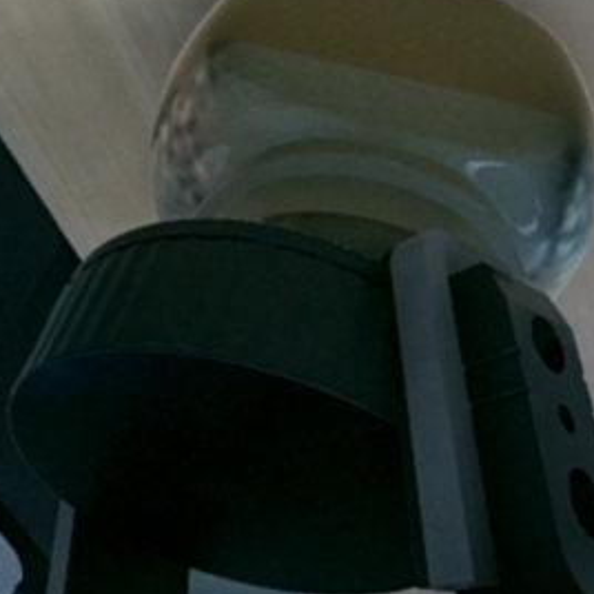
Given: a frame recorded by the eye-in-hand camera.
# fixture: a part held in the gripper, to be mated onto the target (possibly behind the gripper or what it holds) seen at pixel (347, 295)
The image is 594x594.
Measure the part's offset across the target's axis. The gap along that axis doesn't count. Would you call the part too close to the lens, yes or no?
Yes
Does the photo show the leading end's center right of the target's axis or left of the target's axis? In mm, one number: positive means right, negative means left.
-11
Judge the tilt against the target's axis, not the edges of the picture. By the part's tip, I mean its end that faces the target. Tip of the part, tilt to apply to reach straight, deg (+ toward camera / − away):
-5°
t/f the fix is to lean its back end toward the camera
true
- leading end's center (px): (265, 364)
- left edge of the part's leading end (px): (67, 315)
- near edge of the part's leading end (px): (285, 225)
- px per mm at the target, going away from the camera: 3.8
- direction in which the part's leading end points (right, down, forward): [0.21, -0.62, 0.76]
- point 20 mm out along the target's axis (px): (332, 391)
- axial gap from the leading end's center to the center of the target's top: 22 mm
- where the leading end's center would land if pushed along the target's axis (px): (291, 259)
